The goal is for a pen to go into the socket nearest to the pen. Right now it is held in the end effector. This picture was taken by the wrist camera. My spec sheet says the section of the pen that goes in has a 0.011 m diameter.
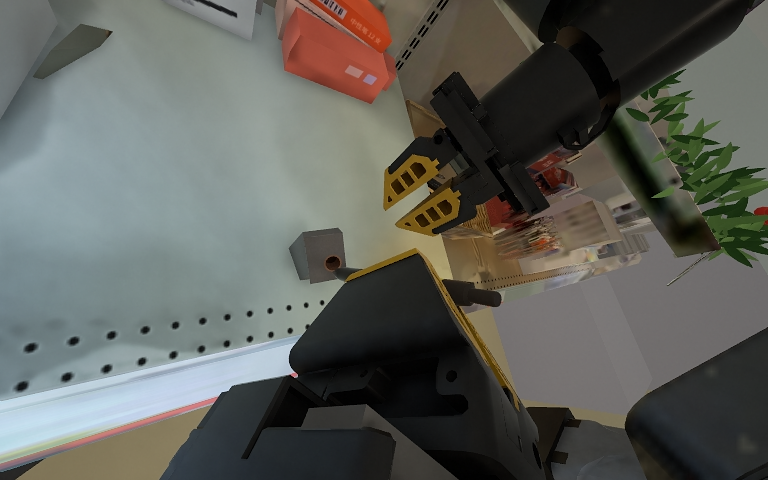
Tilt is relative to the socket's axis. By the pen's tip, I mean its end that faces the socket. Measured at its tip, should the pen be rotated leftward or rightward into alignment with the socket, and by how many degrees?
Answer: Rightward, 21°
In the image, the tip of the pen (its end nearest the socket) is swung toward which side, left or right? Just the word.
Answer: left
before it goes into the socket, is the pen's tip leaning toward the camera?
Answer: no
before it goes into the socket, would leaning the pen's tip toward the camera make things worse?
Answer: no
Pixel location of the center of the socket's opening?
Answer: (332, 263)
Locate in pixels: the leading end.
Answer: (334, 272)
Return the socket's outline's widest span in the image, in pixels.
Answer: 15
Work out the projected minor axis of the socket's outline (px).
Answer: 14
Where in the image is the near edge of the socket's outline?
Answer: (330, 256)
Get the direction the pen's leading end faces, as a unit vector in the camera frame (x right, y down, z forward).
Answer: [-0.59, 0.04, 0.81]
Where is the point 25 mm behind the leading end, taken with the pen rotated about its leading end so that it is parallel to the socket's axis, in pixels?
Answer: (338, 283)
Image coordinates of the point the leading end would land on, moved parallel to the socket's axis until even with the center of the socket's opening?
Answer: (331, 265)
